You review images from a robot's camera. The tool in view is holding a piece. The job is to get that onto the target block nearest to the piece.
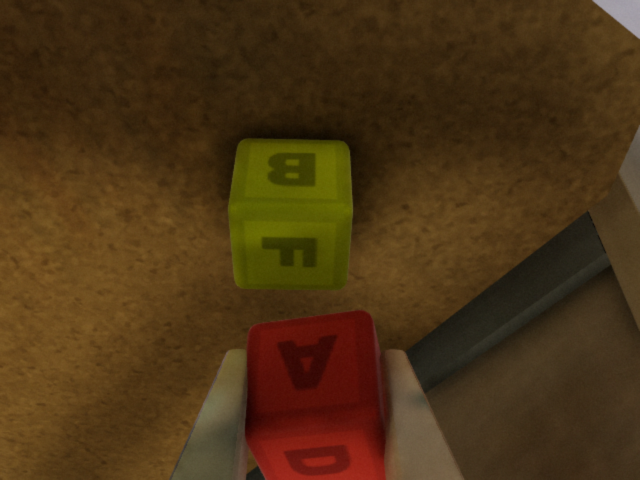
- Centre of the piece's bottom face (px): (319, 349)
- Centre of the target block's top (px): (290, 254)
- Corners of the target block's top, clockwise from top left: (230, 211), (349, 213), (343, 293), (236, 291)
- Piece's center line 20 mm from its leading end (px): (320, 410)
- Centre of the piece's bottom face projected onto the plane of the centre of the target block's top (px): (319, 299)
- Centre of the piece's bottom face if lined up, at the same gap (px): (288, 304)
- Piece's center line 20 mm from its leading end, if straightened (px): (319, 410)
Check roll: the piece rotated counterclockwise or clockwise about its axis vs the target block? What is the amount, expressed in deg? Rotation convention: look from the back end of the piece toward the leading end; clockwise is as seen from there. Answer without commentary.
13° counterclockwise
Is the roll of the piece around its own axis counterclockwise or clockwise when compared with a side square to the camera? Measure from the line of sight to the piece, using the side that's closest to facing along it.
Counterclockwise
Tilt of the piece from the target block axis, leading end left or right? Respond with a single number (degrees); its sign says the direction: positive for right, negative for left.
0
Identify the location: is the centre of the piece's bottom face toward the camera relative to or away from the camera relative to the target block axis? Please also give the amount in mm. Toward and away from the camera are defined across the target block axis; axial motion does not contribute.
19.2 mm away
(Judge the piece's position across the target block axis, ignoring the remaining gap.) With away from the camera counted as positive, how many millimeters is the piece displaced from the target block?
19.2 mm
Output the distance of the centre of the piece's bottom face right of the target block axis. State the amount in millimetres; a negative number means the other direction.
9.0
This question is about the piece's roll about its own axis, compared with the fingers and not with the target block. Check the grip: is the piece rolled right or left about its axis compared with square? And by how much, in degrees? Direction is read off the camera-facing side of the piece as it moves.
12° left
